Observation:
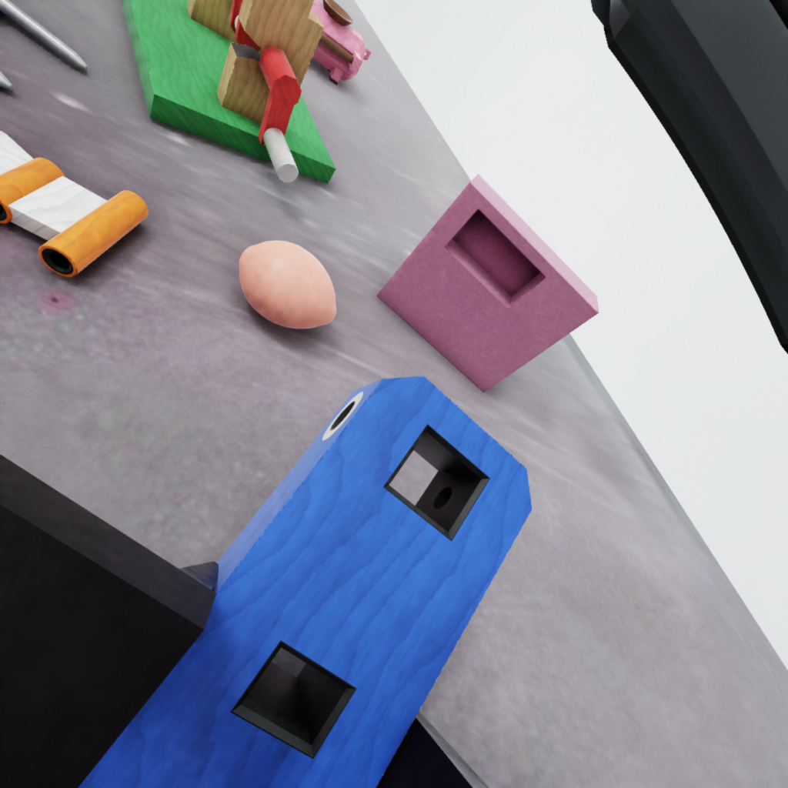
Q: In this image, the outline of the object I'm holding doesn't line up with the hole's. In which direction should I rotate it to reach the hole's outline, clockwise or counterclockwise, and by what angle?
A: Counterclockwise, 3°.

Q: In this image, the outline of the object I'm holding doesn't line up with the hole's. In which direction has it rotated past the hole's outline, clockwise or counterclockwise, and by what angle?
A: Clockwise, 3°.

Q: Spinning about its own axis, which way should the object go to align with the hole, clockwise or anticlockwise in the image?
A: It should go anticlockwise.

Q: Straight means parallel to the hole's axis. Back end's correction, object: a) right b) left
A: a

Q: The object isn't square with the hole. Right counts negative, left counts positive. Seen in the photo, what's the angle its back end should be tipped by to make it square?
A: -12°

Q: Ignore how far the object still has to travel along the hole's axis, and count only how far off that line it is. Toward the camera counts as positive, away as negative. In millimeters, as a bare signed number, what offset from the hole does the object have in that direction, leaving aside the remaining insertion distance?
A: 9.4

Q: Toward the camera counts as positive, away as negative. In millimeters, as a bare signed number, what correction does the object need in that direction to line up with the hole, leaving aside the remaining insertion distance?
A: -9.4

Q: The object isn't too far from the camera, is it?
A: No, it isn't.

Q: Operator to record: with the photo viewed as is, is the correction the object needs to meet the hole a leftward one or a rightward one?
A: Leftward

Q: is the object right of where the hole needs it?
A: yes

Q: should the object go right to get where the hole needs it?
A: no

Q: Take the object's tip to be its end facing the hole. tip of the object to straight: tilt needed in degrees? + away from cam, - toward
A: +29°

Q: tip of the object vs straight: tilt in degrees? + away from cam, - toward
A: -29°
